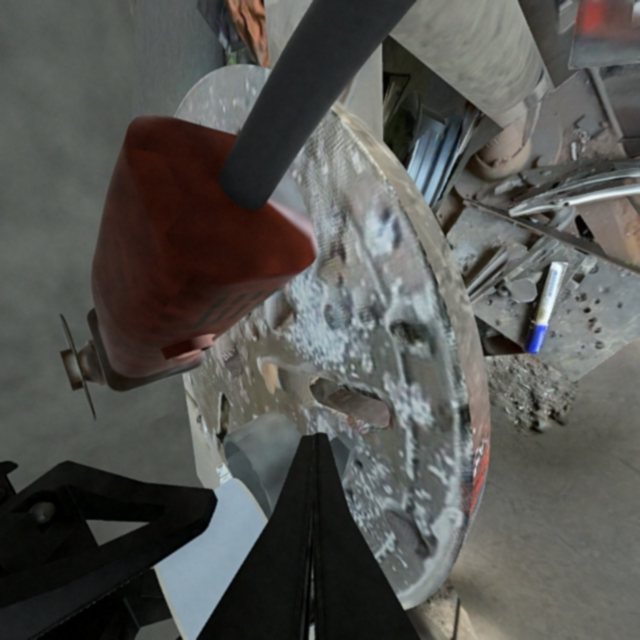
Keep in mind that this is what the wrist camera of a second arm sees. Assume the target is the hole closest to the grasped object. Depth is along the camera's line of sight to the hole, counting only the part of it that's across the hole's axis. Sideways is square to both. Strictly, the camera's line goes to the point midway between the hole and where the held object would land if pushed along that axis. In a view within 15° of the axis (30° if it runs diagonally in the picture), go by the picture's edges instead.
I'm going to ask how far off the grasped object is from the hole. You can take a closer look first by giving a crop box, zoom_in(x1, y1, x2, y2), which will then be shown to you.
zoom_in(120, 370, 390, 640)
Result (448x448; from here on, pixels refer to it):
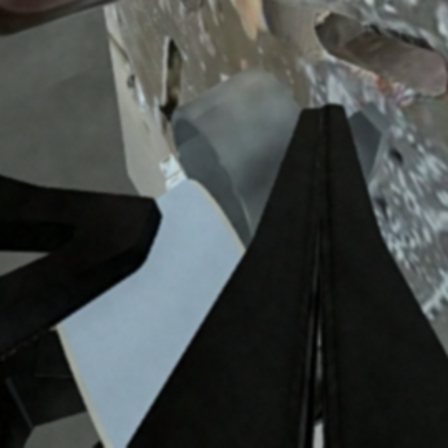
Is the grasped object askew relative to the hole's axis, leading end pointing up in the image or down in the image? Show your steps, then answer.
Leading end at (224, 240)
30 mm back along its center line: (94, 362)
If it were straight, that would be at (90, 354)
The difference has a component of 8.5 px down in the image
At about 5.89 px/mm, that's 8.5 / 5.89 = 1.4 mm
Its tail end leans asin(1.4 / 30) = 3° that way, so its leading end points up in the image
So: Up
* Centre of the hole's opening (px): (207, 184)
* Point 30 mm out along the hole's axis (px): (75, 280)
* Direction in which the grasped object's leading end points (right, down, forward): [0.70, -0.32, 0.64]
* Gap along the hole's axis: 1.6 mm
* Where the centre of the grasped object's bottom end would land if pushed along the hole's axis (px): (230, 236)
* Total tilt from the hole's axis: 3 deg
